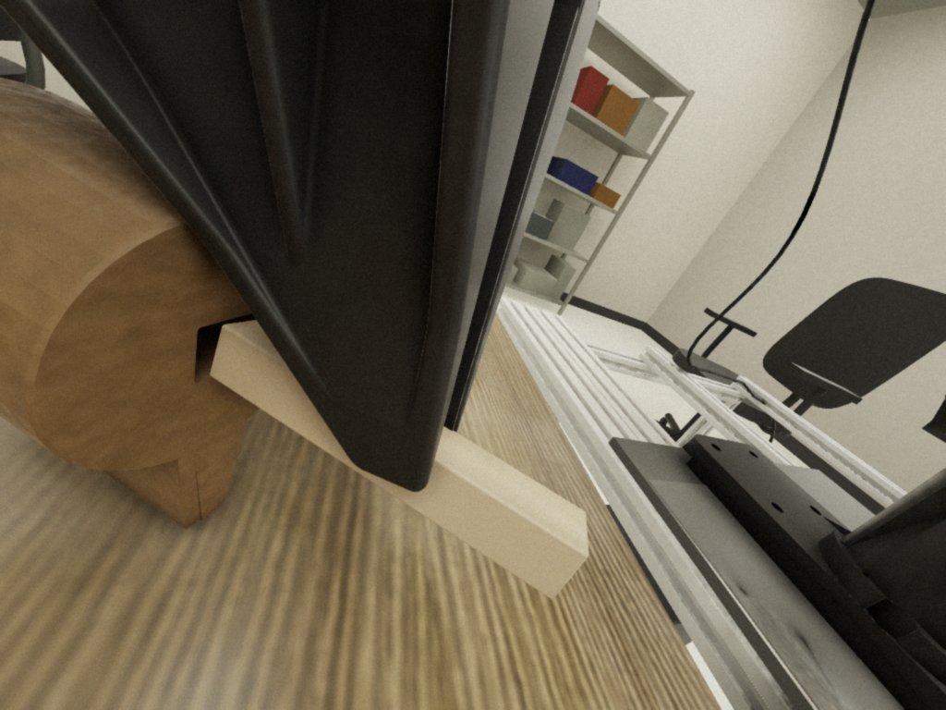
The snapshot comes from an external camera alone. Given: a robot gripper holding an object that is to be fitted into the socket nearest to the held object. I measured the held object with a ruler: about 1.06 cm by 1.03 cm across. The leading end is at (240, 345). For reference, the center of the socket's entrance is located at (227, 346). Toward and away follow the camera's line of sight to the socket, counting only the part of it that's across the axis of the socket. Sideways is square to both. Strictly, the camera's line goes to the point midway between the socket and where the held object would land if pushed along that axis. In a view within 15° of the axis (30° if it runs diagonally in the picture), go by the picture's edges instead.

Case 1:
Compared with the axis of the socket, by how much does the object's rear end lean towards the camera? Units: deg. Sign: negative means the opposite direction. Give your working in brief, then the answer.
If it were straight, the object would be seen about 55° from end-on
It's seen about 54° from end-on
Its rear end leans 55 - 54 = 1° towards the camera, so its leading end points away from the camera
Answer: 1
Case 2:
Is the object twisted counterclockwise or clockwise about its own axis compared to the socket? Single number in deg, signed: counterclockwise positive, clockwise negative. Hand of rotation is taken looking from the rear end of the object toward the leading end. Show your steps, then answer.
Across its leading end, its midline runs from (234, 368) to (247, 320)
Matched to the socket, that would run from (237, 367) to (244, 321)
So it's rolled about 8° clockwise
Answer: -8
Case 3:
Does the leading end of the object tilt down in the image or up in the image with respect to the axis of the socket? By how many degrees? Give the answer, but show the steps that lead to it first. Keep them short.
Leading end at (240, 345)
50 mm back along its center line: (474, 493)
If it were straight, that would be at (475, 490)
The difference has a component of 3.4 px down in the image
At about 6.27 px/mm, that's 3.4 / 6.27 = 0.5 mm
Its rear end leans asin(0.5 / 50) = 1° that way, so its leading end points up in the image
Answer: Up, 1°
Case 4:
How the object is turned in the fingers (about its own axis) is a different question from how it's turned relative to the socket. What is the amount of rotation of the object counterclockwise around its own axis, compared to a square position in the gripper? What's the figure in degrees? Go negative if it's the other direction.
-1
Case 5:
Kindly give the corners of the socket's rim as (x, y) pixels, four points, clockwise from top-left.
(197, 328), (257, 311), (250, 360), (194, 384)
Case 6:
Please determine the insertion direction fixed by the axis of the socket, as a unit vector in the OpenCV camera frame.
[-0.86, -0.49, 0.11]
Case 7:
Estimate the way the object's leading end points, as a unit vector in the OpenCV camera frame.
[-0.86, -0.50, 0.12]
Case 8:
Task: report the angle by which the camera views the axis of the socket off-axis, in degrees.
54°
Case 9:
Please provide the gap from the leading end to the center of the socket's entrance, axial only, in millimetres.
2.3 mm
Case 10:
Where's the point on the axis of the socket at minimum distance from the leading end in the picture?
(236, 352)
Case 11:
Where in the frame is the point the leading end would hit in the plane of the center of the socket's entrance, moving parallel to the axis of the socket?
(231, 339)
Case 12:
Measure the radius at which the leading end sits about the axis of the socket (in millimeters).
1.6 mm
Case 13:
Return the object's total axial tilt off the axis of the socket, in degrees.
1°
